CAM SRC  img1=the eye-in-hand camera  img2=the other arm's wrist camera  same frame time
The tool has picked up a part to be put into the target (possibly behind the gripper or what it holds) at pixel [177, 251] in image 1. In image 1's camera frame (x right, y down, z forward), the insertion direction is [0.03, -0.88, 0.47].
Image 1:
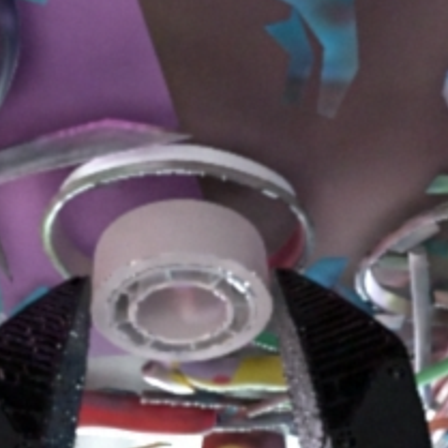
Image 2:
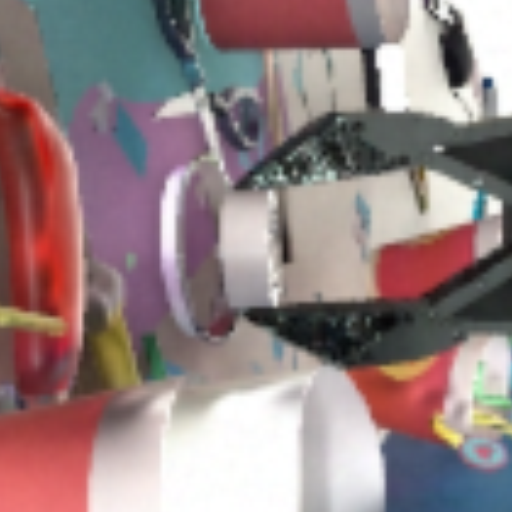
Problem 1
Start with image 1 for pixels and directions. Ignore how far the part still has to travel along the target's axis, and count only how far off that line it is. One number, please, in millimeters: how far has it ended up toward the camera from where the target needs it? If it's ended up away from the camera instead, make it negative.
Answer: +4 mm

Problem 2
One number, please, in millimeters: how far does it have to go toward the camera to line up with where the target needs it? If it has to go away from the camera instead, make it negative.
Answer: -4 mm

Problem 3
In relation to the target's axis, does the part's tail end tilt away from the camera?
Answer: No

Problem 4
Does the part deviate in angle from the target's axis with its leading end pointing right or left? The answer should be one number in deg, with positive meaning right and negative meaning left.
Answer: -3

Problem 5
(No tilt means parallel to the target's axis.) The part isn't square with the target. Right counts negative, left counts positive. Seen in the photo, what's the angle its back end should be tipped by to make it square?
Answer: 3°
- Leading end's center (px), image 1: (180, 260)
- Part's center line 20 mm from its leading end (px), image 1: (181, 313)
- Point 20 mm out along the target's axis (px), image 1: (174, 308)
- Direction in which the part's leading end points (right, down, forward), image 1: [-0.02, -0.78, 0.63]
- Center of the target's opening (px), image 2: (213, 250)
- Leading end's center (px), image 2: (228, 250)
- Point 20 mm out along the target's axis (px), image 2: (256, 246)
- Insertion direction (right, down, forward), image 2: [-0.90, 0.02, 0.43]
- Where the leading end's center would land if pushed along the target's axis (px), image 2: (216, 251)
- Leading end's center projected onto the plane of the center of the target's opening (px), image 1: (180, 244)
